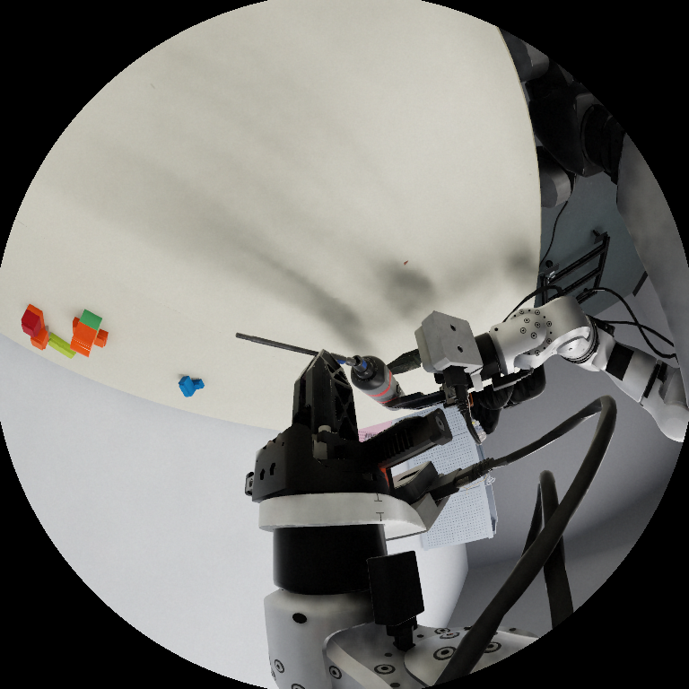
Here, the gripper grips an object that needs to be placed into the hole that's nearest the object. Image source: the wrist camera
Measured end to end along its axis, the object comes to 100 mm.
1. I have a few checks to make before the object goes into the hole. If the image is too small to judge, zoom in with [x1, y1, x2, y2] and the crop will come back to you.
[290, 310, 390, 410]
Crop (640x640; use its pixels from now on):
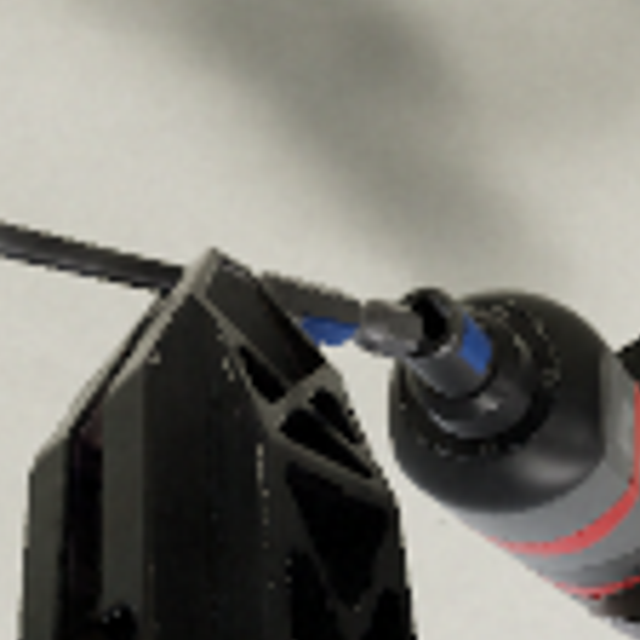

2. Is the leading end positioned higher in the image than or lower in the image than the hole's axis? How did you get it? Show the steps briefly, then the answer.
Leading end at (405, 333), hole at (422, 322)
Gap along the axis ≈ 3.3 mm
Pushed straight in, it lands at (414, 342)
Its miss has a component of 18.1 px down in the image
Scale that way ≈ 7.27 px/mm
Offset = 18.1 / 7.27 = 2.5 mm
Answer: lower

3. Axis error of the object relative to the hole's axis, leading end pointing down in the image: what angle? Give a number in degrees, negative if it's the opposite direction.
-7

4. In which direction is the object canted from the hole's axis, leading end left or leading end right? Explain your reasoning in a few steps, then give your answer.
Leading end at (405, 333)
50 mm back along its center line: (101, 263)
If it were straight, that would be at (236, 165)
The difference has a component of 151.2 px left
At about 8.75 px/mm, that's 151.2 / 8.75 = 17.3 mm
Its tail end leans asin(17.3 / 50) = 20° that way, so its leading end points right
Answer: right
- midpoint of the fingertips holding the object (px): (202, 279)
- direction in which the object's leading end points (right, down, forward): [0.66, 0.20, 0.72]
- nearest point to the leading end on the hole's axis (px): (413, 313)
